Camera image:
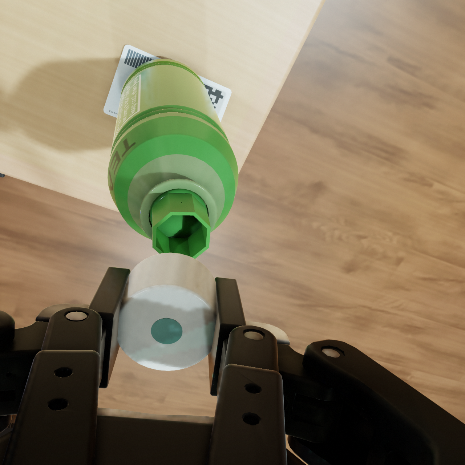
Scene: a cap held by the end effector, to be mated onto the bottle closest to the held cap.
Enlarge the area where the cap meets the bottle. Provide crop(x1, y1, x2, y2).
crop(70, 160, 290, 380)
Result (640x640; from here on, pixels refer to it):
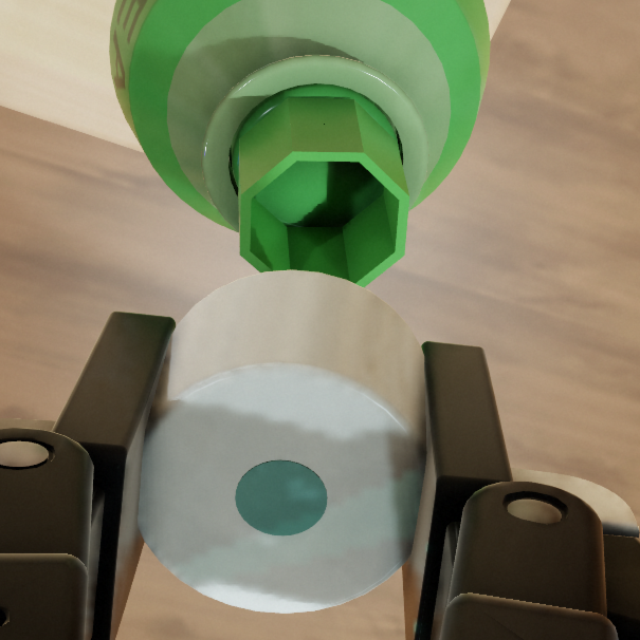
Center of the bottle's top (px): (324, 226)
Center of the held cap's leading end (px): (295, 386)
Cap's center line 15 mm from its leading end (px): (285, 464)
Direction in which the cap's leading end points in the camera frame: [-0.05, -0.42, 0.91]
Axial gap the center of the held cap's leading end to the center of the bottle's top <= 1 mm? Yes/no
No
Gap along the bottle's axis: 41 mm
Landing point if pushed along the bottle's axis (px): (282, 204)
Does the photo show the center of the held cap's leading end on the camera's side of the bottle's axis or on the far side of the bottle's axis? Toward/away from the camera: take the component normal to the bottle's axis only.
Camera's side
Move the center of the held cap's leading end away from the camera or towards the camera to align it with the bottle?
Away
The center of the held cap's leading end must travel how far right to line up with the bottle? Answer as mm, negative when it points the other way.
5
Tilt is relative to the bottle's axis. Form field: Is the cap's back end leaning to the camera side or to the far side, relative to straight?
The back end leans 5° to the camera side.
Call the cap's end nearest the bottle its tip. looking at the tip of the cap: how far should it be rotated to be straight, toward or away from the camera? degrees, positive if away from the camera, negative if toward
-5°
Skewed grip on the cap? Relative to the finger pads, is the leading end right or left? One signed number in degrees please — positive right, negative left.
0
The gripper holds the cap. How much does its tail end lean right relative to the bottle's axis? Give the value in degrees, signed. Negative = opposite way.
-6
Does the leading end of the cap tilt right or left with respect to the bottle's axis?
Right
